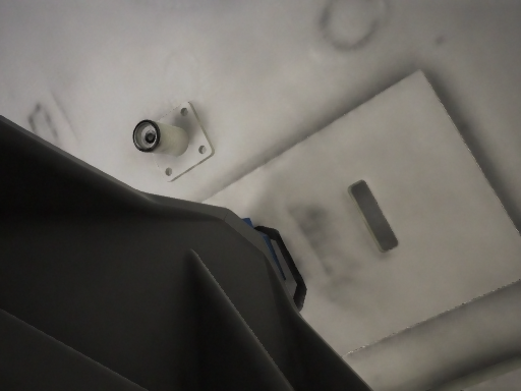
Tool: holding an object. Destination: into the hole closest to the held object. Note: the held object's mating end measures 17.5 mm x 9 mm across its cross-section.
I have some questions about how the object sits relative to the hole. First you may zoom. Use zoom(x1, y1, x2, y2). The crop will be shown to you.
zoom(140, 160, 340, 360)
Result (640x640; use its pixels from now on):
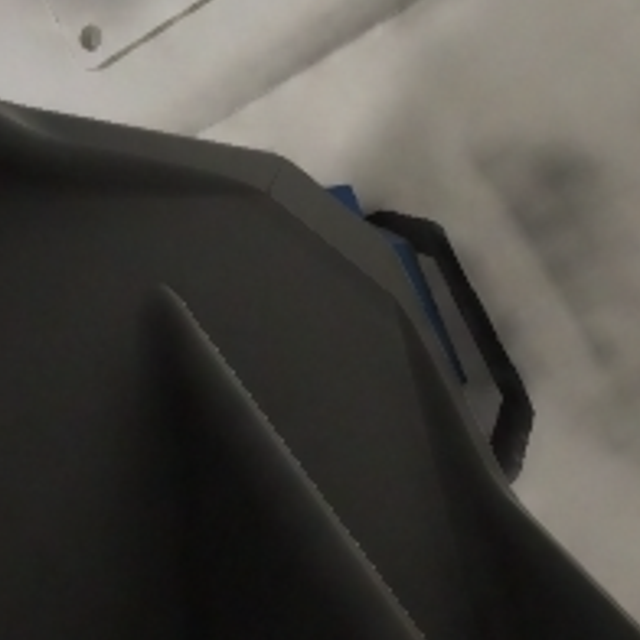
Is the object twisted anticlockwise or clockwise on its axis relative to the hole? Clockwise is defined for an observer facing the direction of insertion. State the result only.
clockwise
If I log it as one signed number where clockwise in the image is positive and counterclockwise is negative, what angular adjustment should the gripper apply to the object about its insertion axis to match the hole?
-5°
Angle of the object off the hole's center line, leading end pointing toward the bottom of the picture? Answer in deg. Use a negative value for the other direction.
-2
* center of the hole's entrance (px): [414, 354]
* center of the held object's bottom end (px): [387, 332]
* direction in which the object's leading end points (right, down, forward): [0.36, -0.01, 0.93]
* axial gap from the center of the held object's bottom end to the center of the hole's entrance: 4.1 mm
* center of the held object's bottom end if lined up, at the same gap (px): [394, 361]
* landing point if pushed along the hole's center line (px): [407, 326]
